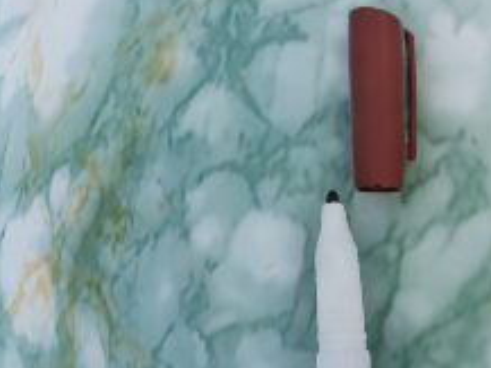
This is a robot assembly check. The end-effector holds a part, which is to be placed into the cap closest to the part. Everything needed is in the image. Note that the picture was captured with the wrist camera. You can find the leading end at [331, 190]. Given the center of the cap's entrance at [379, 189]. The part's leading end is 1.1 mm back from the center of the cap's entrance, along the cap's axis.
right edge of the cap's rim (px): [401, 190]
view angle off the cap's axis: 81°
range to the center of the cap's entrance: 11.1 cm
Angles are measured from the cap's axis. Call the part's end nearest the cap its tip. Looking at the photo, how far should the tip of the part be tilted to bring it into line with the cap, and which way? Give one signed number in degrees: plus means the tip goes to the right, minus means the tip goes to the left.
4°
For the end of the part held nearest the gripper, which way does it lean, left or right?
right
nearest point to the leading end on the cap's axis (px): [379, 194]
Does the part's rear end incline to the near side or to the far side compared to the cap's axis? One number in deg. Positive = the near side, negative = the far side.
+14
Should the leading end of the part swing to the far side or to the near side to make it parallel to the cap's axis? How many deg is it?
near side, 14°
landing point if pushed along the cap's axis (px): [331, 185]
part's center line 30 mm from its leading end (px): [341, 337]
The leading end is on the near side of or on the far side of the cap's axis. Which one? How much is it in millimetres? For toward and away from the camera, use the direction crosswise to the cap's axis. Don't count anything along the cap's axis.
Hard to tell from this view: somewhere between 13.0 mm to the near side and 1.0 mm to the far side. I'd look again from closer, or from another side.
